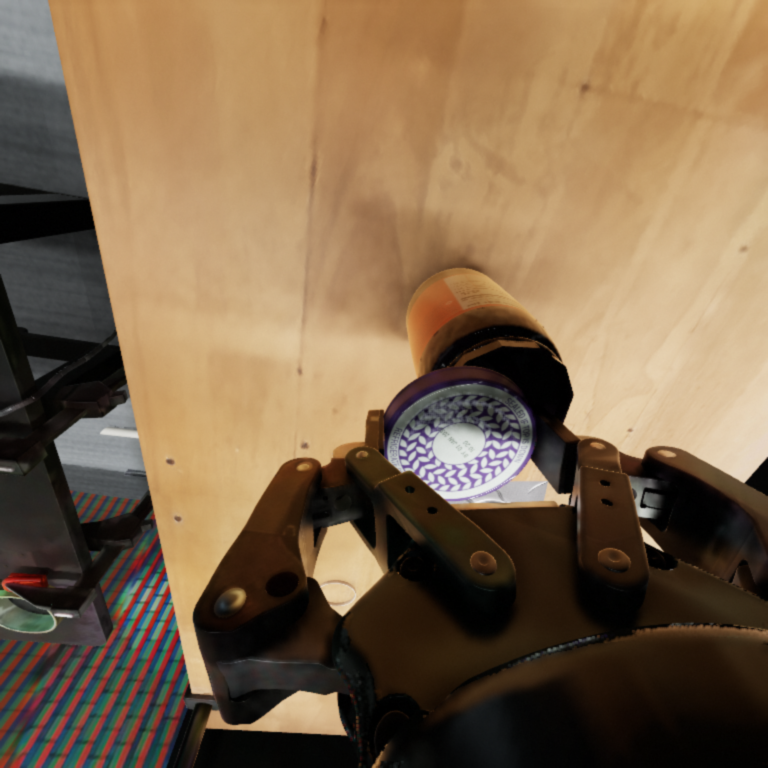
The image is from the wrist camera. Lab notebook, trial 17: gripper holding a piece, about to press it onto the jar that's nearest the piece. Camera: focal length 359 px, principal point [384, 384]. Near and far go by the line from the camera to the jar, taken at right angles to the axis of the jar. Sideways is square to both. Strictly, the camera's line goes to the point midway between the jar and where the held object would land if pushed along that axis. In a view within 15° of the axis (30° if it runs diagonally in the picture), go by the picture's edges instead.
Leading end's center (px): [454, 432]
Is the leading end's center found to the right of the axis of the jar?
No
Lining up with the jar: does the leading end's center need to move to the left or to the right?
Right
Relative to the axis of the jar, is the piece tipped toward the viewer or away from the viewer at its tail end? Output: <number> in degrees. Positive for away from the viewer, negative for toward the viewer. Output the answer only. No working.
0.6
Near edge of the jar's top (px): [484, 352]
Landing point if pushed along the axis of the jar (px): [452, 423]
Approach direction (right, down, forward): [-0.01, -0.49, 0.87]
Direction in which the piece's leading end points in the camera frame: [-0.03, -0.49, 0.87]
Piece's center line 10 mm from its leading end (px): [459, 446]
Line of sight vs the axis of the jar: 37.6°
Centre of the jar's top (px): [505, 406]
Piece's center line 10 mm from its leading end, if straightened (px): [459, 446]
